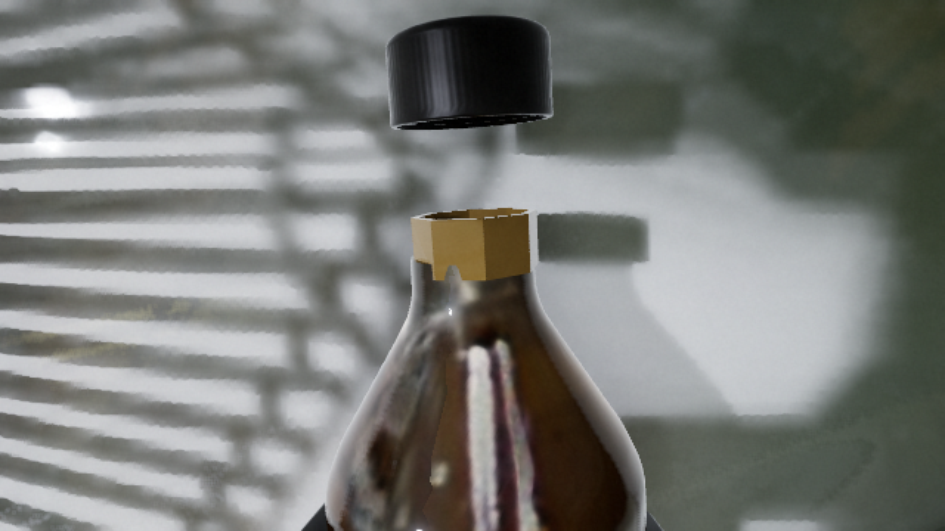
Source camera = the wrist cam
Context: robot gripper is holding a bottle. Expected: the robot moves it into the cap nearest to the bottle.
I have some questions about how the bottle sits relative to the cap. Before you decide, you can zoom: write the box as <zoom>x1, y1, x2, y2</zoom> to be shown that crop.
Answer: <zoom>180, 0, 710, 530</zoom>
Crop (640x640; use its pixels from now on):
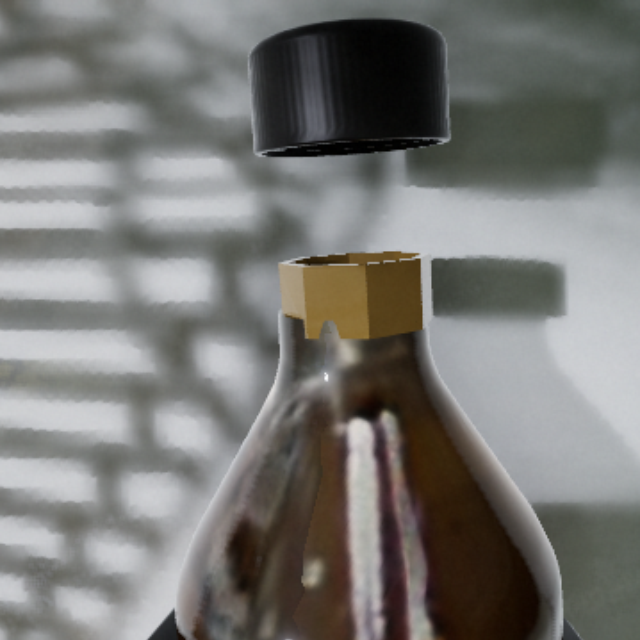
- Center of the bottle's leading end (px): x=355, y=256
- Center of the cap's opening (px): x=352, y=147
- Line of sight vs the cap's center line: 85.2°
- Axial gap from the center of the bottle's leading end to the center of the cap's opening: 17.5 mm
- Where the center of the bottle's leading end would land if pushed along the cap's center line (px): x=348, y=149
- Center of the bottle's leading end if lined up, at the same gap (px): x=358, y=258
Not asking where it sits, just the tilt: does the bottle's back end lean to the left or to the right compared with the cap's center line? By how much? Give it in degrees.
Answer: 0.2° left
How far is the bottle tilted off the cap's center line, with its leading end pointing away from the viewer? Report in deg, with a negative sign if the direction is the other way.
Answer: +2.0
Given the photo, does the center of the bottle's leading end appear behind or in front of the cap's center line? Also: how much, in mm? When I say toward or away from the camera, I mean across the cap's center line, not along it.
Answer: Unclear from this view: probably between 3.0 mm in front and 10.0 mm behind. I'd look again from closer, or from another side.
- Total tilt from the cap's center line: 2.0°
